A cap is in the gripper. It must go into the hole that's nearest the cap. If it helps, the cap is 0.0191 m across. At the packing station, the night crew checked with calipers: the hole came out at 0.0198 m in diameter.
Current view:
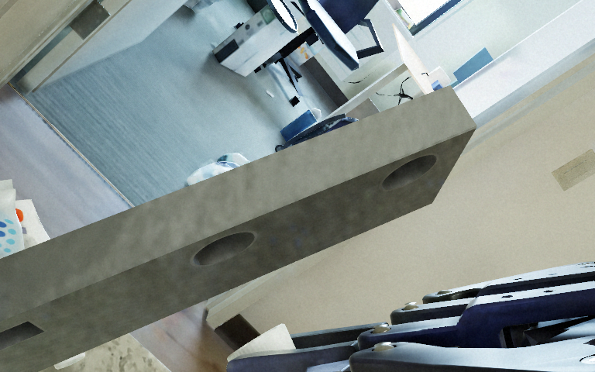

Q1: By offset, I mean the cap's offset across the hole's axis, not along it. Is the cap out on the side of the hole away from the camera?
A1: Yes

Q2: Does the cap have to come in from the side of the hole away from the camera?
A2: Yes

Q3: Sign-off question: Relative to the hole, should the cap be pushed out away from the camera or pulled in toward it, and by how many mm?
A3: In toward the camera, 1.6 mm

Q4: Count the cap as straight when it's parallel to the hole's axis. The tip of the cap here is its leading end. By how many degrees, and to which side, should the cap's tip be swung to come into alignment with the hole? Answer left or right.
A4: 7 degrees, right

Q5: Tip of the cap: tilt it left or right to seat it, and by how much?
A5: Right by 7°

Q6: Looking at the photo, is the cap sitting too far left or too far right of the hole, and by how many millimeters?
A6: Too far left, 2.1 mm

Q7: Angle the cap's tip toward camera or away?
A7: away

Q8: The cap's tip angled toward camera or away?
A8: toward

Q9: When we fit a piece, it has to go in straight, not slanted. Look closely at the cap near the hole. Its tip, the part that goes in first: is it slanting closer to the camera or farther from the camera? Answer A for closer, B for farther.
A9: A
